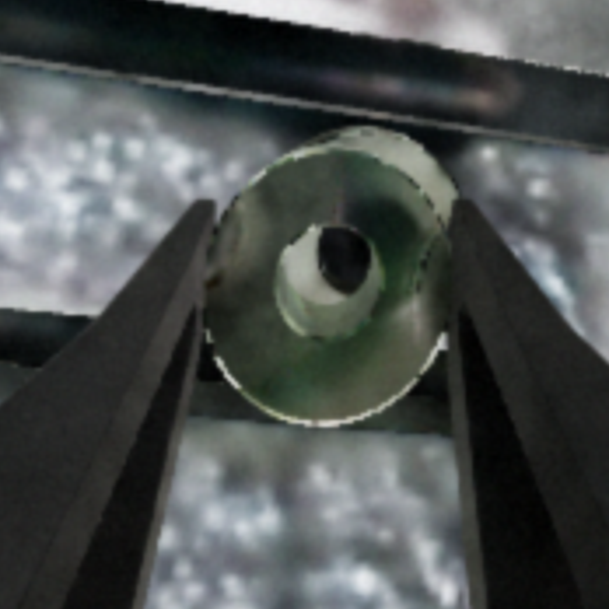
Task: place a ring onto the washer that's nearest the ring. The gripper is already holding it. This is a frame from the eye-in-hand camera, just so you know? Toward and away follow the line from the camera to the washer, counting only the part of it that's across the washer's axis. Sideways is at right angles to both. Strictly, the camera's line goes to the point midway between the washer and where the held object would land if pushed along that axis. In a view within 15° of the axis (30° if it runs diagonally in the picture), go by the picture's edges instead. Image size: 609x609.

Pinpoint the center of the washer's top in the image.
[362, 249]

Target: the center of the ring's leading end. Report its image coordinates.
[328, 256]

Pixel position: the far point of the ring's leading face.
[366, 368]

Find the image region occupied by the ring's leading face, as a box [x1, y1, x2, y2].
[218, 144, 434, 377]

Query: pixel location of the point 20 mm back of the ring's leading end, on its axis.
[329, 280]

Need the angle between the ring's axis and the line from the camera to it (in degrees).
10°

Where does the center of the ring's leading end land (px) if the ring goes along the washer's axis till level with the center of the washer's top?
[323, 241]

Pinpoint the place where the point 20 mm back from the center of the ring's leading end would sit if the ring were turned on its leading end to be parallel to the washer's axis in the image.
[339, 299]

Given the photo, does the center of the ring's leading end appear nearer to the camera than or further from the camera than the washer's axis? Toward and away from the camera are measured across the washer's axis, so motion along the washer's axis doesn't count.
Nearer

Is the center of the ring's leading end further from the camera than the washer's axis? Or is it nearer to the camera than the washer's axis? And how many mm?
Nearer, 4.5 mm

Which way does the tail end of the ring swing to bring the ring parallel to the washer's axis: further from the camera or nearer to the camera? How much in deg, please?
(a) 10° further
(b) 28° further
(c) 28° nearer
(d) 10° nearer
a
